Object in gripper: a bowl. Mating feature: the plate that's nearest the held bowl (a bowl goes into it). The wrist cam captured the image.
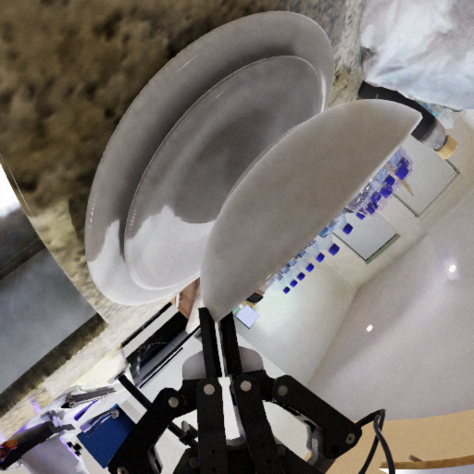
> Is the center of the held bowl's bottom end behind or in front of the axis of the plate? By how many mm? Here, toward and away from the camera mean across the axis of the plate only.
Hard to tell from this view: somewhere between 4.0 mm in front and 6.0 mm behind. A closer look or another angle would help.

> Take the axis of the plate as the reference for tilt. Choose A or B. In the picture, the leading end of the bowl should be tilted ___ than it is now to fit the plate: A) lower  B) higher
A

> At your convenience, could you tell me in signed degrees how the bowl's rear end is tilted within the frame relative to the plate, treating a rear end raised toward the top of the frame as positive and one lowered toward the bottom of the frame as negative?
-7°

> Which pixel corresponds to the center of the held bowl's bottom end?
(274, 176)

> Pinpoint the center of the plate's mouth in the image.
(244, 189)

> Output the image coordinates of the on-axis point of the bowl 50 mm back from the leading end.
(320, 222)

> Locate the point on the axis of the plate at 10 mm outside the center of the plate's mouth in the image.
(253, 197)

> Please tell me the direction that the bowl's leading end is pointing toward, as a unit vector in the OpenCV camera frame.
[-0.66, -0.72, 0.20]

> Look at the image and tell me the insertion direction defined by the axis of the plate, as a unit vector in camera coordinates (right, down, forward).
[-0.74, -0.63, 0.22]

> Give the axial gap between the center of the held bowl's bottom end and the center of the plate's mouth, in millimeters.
13.0 mm

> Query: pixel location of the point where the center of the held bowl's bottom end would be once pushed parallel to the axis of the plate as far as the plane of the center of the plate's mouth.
(261, 167)
